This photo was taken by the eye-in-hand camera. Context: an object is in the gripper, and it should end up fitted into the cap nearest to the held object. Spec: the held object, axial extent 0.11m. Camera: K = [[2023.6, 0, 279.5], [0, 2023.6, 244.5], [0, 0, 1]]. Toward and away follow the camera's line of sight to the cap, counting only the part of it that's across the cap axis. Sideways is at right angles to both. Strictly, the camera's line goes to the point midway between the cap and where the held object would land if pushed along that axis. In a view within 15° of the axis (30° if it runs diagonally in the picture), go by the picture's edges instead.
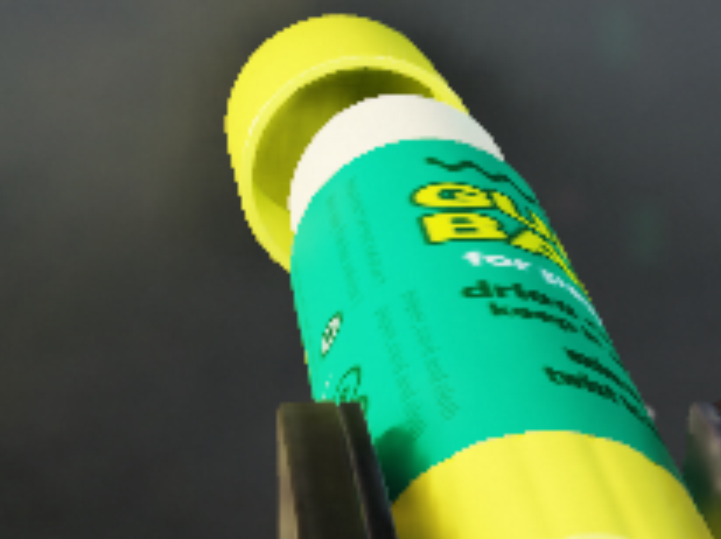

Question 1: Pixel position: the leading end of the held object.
(395, 187)
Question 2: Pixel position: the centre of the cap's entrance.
(361, 175)
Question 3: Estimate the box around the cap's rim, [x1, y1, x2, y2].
[251, 66, 471, 281]
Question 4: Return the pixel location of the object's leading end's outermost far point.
(437, 268)
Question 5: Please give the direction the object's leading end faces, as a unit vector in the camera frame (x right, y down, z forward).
[-0.07, -0.38, 0.92]
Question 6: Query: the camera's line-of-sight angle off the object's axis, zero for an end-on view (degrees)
22 deg
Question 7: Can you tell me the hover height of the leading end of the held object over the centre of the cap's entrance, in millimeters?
2.0 mm
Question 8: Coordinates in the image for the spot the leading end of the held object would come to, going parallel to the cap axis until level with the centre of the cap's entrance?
(392, 183)
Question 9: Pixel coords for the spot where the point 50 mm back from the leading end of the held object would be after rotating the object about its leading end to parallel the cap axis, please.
(467, 320)
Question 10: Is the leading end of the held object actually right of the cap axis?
yes
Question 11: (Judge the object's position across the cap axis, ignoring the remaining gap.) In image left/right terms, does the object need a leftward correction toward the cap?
Yes
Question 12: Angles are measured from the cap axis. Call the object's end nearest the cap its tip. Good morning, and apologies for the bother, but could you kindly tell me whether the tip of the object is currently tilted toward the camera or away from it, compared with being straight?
Toward
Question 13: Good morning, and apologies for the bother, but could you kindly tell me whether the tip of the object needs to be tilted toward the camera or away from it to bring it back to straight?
Away
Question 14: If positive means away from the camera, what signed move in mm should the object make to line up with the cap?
-2.8 mm
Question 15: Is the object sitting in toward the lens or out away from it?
out
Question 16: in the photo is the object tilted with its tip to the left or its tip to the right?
right
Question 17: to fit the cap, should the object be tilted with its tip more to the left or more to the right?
left
